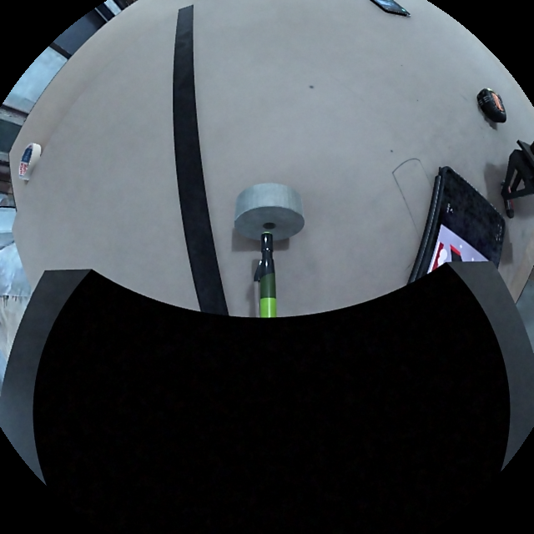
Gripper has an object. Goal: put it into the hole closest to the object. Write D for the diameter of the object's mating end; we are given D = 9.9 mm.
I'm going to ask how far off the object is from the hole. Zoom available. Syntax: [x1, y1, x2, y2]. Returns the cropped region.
[200, 200, 300, 300]
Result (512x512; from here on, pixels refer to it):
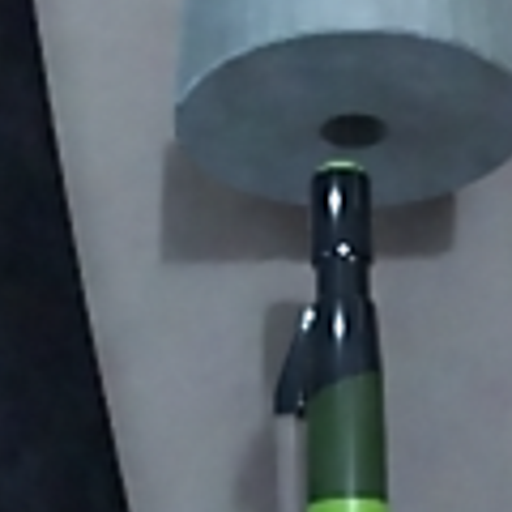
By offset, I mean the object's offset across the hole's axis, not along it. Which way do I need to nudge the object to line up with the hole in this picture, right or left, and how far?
Right, 2 mm
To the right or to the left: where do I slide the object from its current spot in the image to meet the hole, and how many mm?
To the right, 2 mm
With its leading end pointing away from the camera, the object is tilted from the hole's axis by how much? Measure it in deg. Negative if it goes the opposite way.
0
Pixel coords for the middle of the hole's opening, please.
x=354, y=131
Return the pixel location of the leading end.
x=340, y=170
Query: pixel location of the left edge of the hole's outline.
x=318, y=132
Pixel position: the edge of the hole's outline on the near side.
x=353, y=113
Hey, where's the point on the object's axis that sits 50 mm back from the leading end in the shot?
x=347, y=491
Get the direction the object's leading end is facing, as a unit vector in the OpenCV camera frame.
[-0.02, -0.95, 0.32]
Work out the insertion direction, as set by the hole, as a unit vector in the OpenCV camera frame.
[-0.02, -0.95, 0.32]
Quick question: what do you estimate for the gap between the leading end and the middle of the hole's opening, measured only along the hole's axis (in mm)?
7 mm
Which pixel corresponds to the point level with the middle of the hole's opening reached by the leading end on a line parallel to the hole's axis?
x=339, y=131
